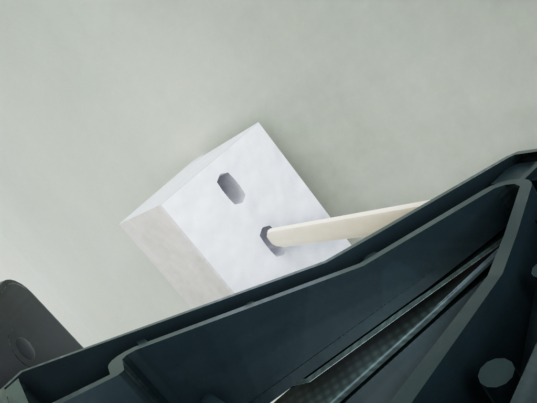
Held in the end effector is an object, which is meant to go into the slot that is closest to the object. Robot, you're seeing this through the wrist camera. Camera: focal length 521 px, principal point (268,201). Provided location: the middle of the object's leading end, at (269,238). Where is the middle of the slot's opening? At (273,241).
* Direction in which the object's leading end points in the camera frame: [-0.61, 0.15, 0.77]
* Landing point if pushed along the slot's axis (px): (266,239)
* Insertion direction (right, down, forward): [-0.45, 0.13, 0.88]
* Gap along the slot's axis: 1.7 mm
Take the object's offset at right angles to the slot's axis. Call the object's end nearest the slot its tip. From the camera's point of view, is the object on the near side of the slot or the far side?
The near side.
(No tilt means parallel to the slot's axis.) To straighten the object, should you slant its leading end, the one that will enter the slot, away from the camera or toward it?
away
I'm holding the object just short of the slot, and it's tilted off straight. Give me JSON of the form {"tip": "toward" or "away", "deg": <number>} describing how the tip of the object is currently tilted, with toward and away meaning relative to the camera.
{"tip": "toward", "deg": 11}
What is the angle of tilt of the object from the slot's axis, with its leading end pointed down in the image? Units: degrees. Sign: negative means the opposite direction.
0
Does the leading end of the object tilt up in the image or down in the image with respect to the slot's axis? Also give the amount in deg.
0°
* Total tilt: 11°
